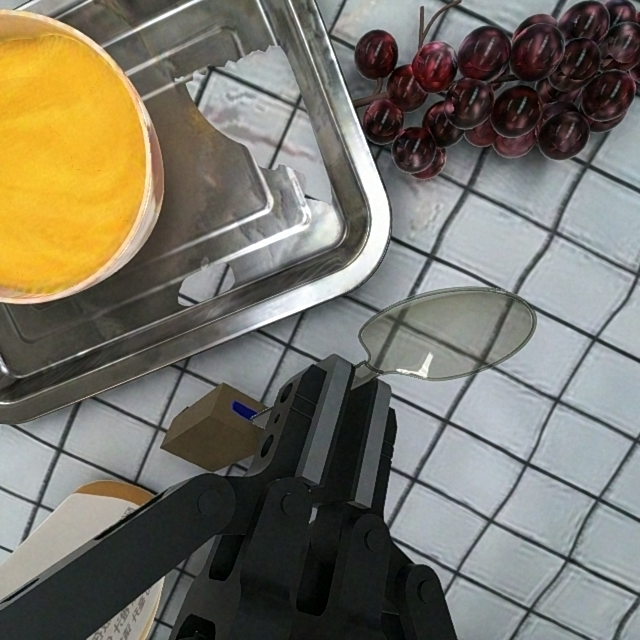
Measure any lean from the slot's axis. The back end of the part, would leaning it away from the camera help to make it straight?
Yes
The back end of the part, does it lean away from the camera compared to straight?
No
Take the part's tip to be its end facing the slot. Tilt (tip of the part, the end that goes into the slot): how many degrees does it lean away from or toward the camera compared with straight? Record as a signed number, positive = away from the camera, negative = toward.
9°
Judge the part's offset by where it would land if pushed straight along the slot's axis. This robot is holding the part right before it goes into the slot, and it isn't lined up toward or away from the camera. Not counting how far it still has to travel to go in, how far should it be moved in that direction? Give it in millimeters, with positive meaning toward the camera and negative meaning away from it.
+1.8 mm
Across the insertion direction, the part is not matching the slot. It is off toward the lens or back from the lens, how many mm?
Back from the lens, 1.8 mm.
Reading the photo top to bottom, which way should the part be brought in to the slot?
Toward the top
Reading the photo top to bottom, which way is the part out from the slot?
Toward the bottom
